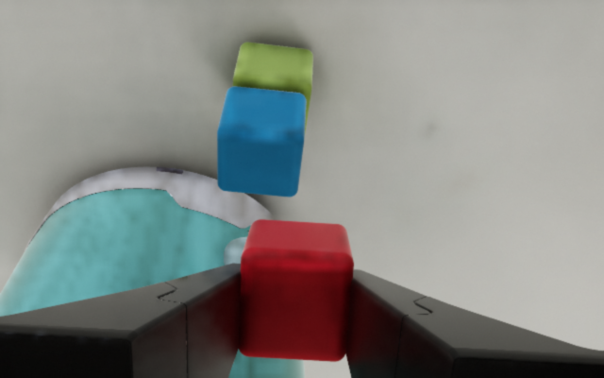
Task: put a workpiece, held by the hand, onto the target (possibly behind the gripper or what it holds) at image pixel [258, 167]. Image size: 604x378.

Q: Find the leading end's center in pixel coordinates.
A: x=296, y=266

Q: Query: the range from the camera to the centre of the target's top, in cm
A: 17.7 cm

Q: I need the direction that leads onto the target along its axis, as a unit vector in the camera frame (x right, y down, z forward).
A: [0.03, -0.68, 0.73]

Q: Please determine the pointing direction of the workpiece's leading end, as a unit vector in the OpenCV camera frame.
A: [0.01, -0.24, 0.97]

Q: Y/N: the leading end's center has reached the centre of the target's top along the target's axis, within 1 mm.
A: No

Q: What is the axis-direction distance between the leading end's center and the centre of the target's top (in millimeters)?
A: 37.1 mm

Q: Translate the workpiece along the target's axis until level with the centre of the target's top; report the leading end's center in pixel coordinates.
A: x=301, y=174

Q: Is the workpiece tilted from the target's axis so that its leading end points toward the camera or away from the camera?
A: Away

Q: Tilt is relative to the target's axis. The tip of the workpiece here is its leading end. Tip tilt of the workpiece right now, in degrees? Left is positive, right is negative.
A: -1.6°

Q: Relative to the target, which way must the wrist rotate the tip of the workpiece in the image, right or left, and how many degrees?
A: Left, 1.6 degrees

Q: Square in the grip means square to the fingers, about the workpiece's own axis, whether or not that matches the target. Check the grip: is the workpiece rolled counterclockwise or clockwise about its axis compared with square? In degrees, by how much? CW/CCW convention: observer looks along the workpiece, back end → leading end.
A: Clockwise, 0.2°

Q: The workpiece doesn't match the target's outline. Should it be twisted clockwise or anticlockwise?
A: clockwise

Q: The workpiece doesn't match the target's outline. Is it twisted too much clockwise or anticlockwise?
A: anticlockwise
